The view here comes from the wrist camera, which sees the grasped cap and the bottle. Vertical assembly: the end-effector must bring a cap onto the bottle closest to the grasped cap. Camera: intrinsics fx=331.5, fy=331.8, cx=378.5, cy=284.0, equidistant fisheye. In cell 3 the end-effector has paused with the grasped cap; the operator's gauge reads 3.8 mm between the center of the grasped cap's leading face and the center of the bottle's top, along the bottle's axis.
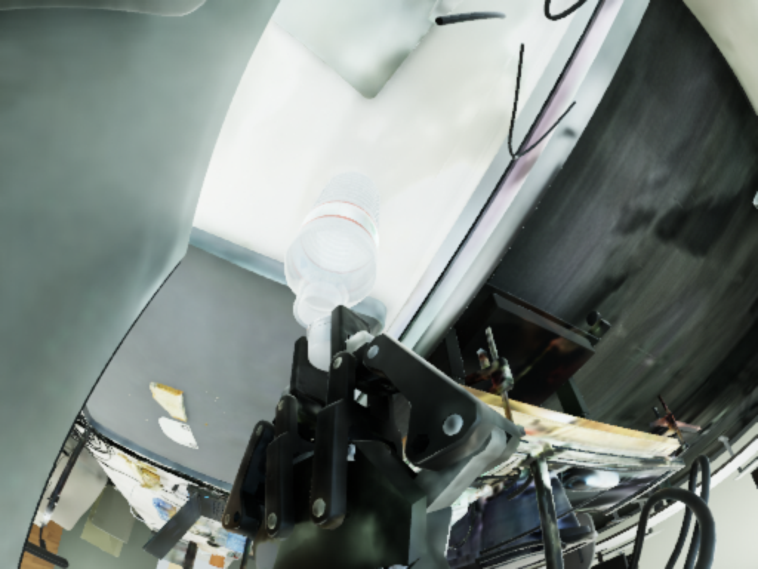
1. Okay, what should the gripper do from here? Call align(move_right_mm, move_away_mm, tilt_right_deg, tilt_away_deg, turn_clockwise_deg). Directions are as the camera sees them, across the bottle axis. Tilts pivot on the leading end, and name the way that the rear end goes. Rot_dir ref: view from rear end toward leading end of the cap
align(-9.7, -8.4, -10, -1, 0)
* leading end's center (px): [331, 333]
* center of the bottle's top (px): [317, 313]
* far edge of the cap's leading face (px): [327, 350]
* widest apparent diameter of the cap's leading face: 51 px
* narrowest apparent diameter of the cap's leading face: 36 px
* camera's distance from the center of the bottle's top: 17.5 cm
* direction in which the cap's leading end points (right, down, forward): [-0.15, -0.60, 0.79]
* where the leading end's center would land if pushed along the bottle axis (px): [332, 329]
